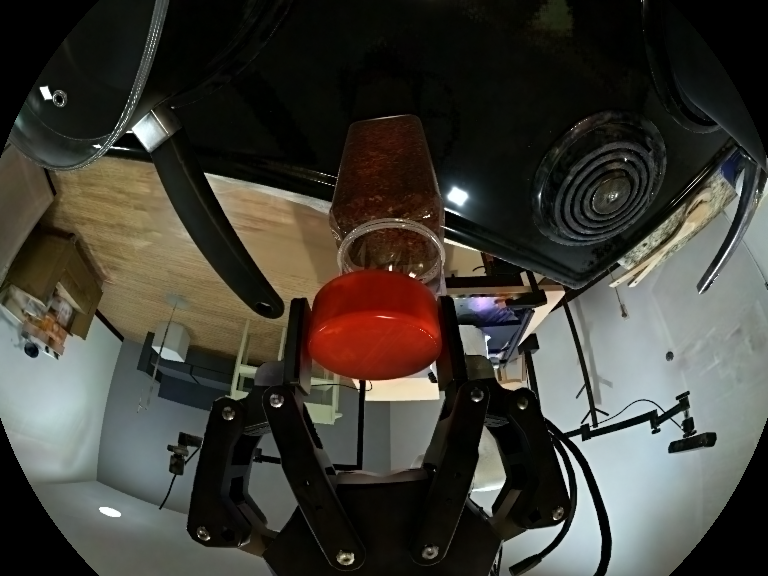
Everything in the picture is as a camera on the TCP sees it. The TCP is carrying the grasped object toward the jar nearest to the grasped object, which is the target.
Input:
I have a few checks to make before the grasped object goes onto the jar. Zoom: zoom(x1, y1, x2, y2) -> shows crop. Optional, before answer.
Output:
zoom(220, 230, 500, 510)
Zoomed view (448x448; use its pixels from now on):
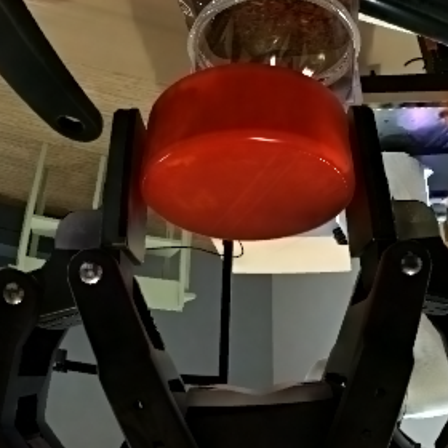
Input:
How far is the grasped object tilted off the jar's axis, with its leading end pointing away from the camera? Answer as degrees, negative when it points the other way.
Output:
+8.5
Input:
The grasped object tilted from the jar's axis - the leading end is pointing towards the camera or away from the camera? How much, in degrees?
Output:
8.5° away
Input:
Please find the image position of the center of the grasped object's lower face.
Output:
[247, 133]
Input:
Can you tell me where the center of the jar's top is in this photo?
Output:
[275, 108]
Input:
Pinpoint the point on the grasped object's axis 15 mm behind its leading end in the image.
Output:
[246, 178]
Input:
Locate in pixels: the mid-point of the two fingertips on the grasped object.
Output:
[244, 112]
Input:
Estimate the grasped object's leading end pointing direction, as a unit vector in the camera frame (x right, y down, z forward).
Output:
[-0.02, -0.74, 0.67]
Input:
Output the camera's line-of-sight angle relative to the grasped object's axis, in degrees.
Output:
53.0
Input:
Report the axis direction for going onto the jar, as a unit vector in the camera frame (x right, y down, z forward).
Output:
[0.00, -0.83, 0.55]
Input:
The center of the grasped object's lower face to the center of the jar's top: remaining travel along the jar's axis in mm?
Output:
7 mm
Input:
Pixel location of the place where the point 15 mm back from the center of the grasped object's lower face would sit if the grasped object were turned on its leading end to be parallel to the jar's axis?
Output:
[246, 182]
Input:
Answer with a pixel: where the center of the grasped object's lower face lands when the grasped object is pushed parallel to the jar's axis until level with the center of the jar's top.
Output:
[247, 111]
